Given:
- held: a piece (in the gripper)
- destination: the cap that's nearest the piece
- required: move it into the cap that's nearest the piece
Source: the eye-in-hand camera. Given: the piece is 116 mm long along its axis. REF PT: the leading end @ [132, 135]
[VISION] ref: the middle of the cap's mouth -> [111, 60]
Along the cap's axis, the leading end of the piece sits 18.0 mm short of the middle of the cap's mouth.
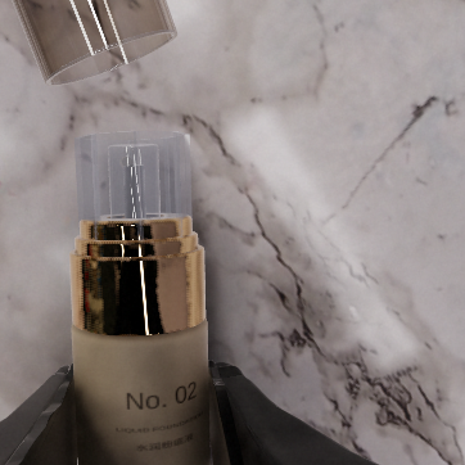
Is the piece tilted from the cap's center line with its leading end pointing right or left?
right
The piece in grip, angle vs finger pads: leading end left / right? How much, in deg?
0°
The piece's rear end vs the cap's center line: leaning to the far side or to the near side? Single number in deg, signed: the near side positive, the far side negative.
5
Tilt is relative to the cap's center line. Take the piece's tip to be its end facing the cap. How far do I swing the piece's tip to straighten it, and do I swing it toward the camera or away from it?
5°, toward the camera
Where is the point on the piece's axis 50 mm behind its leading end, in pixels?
[139, 335]
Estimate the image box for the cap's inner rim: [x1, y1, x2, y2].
[50, 33, 173, 84]
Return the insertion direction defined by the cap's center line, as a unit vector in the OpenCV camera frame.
[-0.35, -0.92, -0.19]
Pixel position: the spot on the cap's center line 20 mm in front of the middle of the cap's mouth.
[141, 141]
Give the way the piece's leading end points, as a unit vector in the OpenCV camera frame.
[-0.03, -0.99, -0.11]
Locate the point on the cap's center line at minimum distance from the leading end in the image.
[138, 133]
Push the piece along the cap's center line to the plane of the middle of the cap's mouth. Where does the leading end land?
[105, 62]
